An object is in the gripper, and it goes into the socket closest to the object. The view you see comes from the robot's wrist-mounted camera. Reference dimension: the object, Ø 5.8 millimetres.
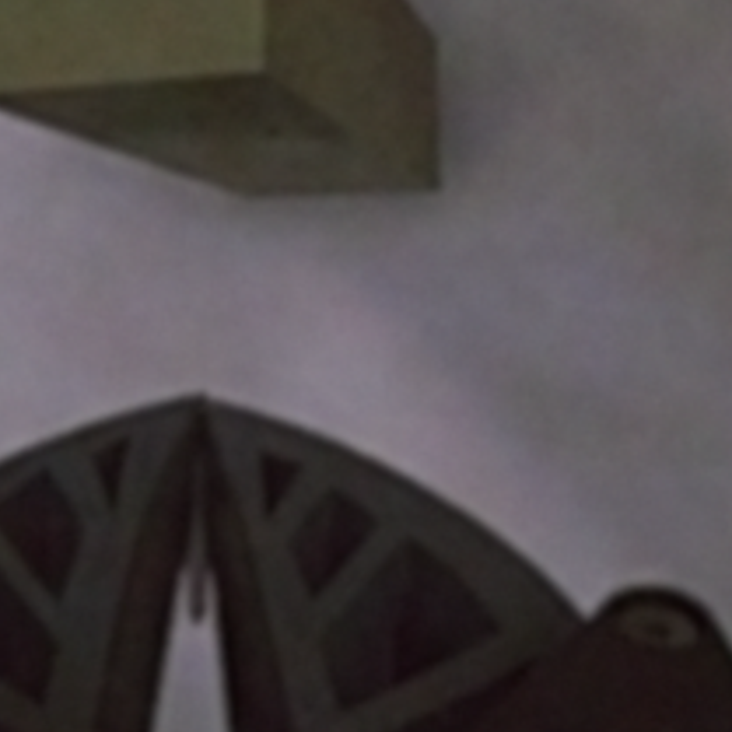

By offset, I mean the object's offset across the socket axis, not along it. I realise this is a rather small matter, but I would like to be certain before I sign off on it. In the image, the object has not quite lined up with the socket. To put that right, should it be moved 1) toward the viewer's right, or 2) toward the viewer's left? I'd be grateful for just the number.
1
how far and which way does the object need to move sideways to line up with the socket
1.9 mm right
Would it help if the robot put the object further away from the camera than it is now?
Yes
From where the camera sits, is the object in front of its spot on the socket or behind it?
in front
